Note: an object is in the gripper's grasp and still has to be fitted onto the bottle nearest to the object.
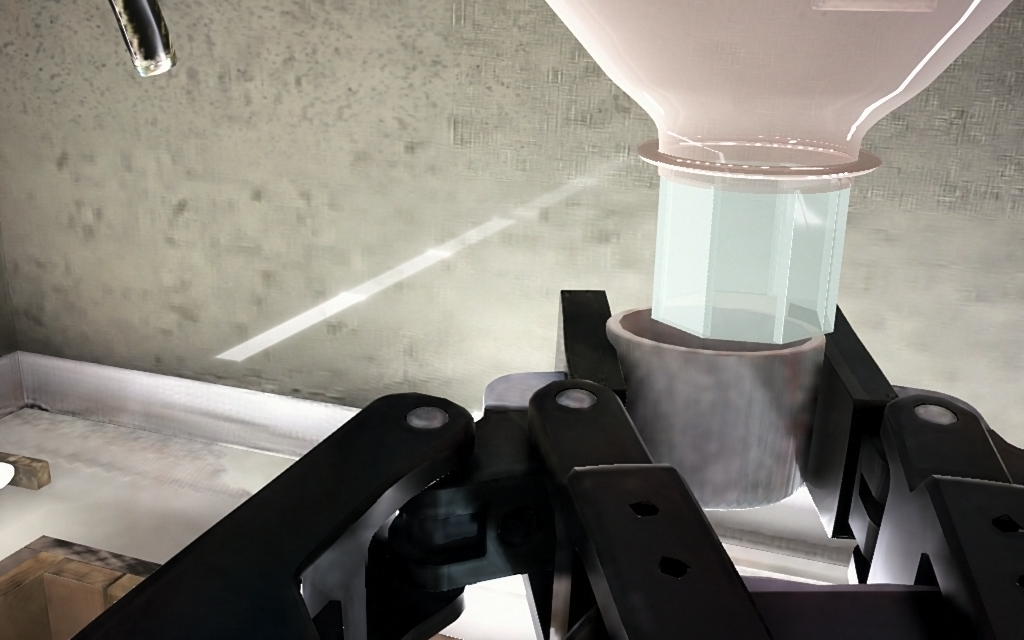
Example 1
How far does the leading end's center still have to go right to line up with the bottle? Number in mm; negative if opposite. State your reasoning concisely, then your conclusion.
Leading end at x=714, y=325, bottle at x=739, y=313
Gap along the axis ≈ 2.8 mm
Pushed straight on, it lands at x=716, y=307
Its miss has a component of 24.2 px left
Scale that way ≈ 6.97 px/mm
Offset = 24.2 / 6.97 = 3.5 mm
So: 3.5
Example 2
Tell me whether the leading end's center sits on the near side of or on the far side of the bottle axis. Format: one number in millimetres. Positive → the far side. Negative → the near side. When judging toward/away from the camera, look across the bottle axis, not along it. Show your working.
Leading end at x=714, y=325, bottle at x=739, y=313
Gap along the axis ≈ 2.8 mm
Pushed straight on, it lands at x=716, y=307
Its miss has a component of 4.4 px to the far side
Scale that way ≈ 1.93 px/mm
Offset = 4.4 / 1.93 = 2.3 mm
So: 2.3
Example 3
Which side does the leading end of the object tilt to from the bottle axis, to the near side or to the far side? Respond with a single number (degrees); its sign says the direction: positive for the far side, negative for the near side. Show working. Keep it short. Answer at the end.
Leading end at x=714, y=325
20 mm back along its center line: x=703, y=451
If it were straight, that would be at x=704, y=448
The difference has a component of 3.6 px to the near side
At about 2.67 px/mm, that's 3.6 / 2.67 = 1.3 mm
Its tail end leans asin(1.3 / 20) = 4° that way, so its leading end points to the far side
So: 4
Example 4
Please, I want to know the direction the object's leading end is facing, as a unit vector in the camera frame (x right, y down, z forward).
[0.04, -0.97, -0.24]
